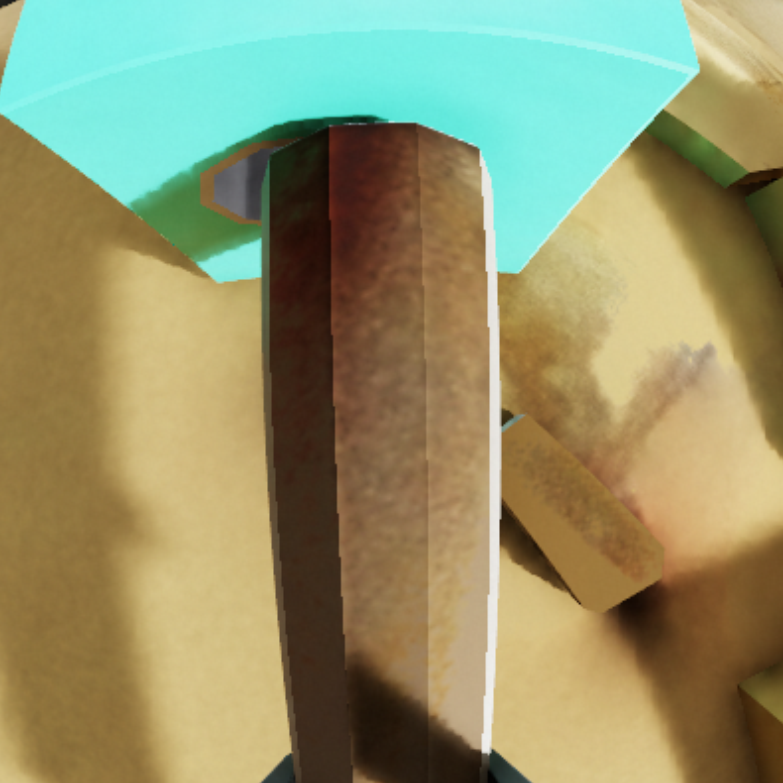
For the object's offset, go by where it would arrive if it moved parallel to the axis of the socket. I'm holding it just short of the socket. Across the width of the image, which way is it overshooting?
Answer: To the right.
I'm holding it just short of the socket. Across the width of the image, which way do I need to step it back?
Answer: To the left.
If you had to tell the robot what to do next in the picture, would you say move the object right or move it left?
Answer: I'd say move it left.
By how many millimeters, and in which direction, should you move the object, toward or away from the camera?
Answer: 13.3 mm away from the camera
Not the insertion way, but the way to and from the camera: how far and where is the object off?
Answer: 13.3 mm too close to the camera
